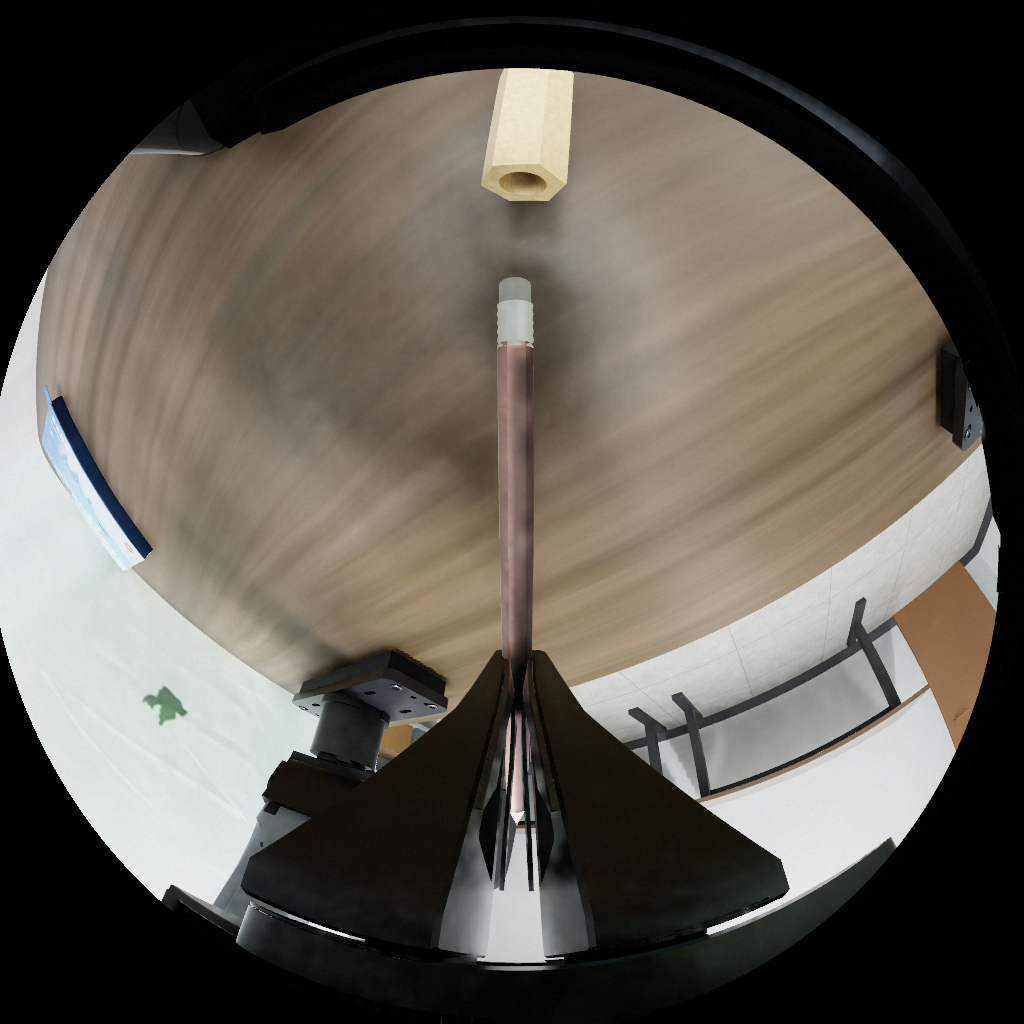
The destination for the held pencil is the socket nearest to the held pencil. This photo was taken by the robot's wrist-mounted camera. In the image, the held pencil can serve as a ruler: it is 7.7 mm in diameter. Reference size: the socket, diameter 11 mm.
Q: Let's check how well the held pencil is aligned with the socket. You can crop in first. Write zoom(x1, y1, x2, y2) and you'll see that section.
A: zoom(390, 110, 690, 410)
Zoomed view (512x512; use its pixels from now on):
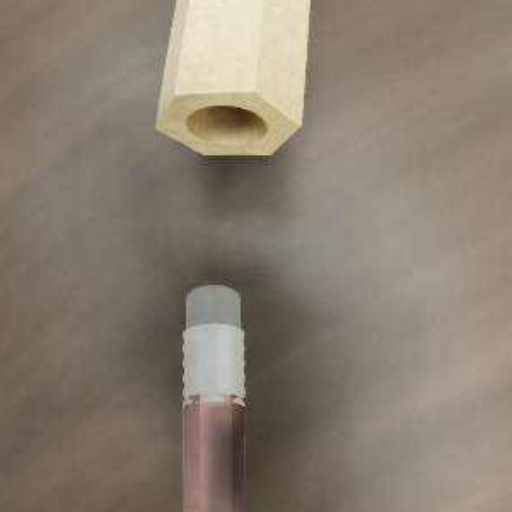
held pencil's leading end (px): [213, 292]
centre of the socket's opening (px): [226, 126]
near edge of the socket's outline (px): [228, 105]
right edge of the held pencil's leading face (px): [240, 292]
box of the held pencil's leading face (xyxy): [186, 282, 240, 302]
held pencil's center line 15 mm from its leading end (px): [214, 400]
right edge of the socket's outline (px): [267, 130]
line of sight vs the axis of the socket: 57°

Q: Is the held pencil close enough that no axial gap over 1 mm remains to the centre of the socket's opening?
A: no
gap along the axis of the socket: 26.9 mm
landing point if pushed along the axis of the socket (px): [230, 126]
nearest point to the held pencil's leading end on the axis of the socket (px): [208, 292]

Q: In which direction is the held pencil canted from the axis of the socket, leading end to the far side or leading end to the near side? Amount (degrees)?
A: far side, 5°

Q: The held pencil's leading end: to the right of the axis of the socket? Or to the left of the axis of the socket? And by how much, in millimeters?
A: right, 0.6 mm

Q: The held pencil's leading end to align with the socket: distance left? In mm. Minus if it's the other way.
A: 0.6

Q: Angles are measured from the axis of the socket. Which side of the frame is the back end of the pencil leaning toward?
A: Right

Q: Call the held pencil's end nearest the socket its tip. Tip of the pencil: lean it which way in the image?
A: Right
